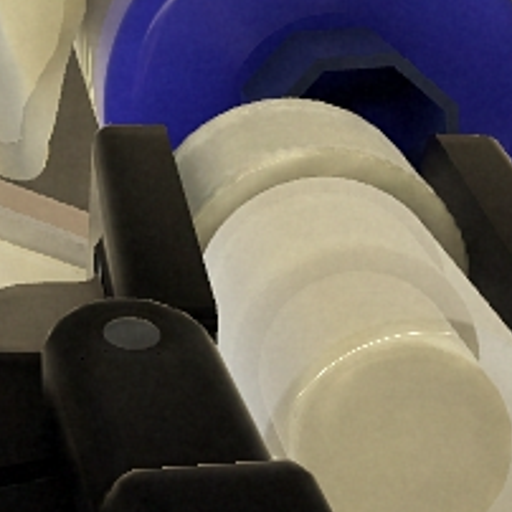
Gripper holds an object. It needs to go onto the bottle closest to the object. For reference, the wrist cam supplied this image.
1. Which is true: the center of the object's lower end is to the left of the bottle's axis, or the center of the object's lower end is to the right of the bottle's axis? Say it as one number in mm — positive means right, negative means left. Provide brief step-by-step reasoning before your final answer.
Leading end at [283, 238], bottle at [362, 152]
Gap along the axis ≈ 14.7 mm
Pushed straight on, it lands at [257, 195]
Its miss has a component of 103.9 px left
Scale that way ≈ 9.49 px/mm
Offset = 103.9 / 9.49 = 10.9 mm
Answer: -10.9

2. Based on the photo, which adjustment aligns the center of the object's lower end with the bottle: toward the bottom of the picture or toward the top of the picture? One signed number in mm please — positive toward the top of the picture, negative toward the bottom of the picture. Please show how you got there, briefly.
Leading end at [283, 238], bottle at [362, 152]
Gap along the axis ≈ 14.7 mm
Pushed straight on, it lands at [257, 195]
Its miss has a component of 41.6 px toward the bottom of the picture
Scale that way ≈ 9.32 px/mm
Offset = 41.6 / 9.32 = 4.5 mm
Answer: 4.5

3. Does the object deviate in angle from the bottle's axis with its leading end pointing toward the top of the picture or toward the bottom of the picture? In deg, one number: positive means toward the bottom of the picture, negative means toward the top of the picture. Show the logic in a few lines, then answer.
Leading end at [283, 238]
50 mm back along its center line: [417, 470]
If it were straight, that would be at [419, 465]
The difference has a component of 4.8 px toward the bottom of the picture
At about 14.0 px/mm, that's 4.8 / 14.0 = 0.3 mm
Its back end leans asin(0.3 / 50) = 0° that way
Answer: 0

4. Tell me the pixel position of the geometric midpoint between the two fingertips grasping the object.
[283, 217]

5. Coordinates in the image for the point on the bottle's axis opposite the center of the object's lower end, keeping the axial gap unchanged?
[397, 191]

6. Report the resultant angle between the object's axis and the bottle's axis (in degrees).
0°
